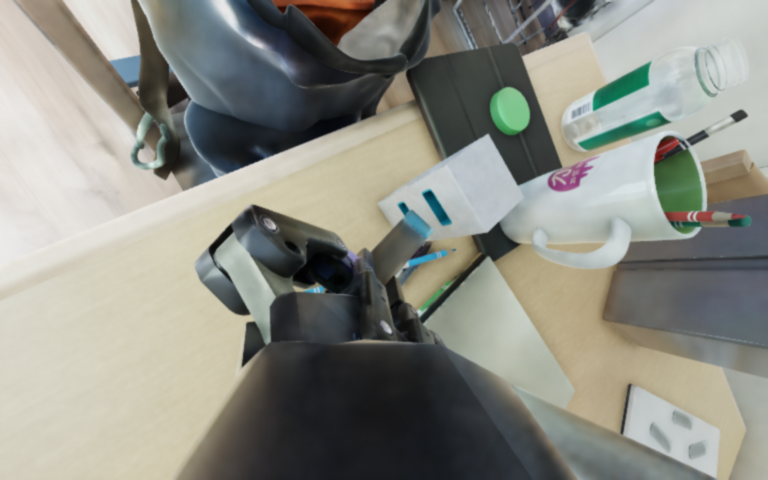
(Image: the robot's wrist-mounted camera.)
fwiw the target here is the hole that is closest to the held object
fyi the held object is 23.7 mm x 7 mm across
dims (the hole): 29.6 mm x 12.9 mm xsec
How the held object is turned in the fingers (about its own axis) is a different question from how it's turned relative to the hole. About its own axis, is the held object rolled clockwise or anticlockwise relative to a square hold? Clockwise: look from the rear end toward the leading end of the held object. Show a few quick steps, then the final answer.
Across its leading end, its midline runs from [410, 209] to [433, 231]
Square in the fingers, that would run from [411, 208] to [431, 231]
So it's rolled about 12° anticlockwise
=> anticlockwise
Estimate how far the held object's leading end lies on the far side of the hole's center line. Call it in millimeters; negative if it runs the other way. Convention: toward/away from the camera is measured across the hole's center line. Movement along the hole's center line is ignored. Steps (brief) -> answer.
Leading end at [421, 220], hole at [436, 207]
Gap along the axis ≈ 16.9 mm
Pushed straight in, it lands at [436, 208]
Its miss has a component of 0.4 px further from the camera
Scale that way ≈ 0.73 px/mm
Offset = 0.4 / 0.73 = 0.5 mm
=> +0.5
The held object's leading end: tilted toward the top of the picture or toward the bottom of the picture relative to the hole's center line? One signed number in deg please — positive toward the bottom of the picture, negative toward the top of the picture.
-8
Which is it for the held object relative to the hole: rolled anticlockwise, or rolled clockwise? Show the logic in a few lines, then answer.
Across its leading end, its midline runs from [410, 209] to [433, 231]
Matched to the hole, that would run from [412, 208] to [431, 231]
So it's rolled about 13° anticlockwise
=> anticlockwise
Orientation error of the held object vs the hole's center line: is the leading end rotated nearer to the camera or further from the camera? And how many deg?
0°
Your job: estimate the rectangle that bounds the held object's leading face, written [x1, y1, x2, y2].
[408, 208, 435, 232]
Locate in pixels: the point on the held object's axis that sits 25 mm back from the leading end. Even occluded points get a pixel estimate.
[401, 242]
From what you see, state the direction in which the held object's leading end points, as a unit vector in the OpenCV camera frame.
[0.64, -0.68, 0.37]
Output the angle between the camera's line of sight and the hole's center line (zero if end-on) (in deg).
56°
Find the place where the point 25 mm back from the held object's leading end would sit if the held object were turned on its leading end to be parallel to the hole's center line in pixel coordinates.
[398, 239]
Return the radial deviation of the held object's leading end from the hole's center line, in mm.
0.7 mm
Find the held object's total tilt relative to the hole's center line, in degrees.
8°
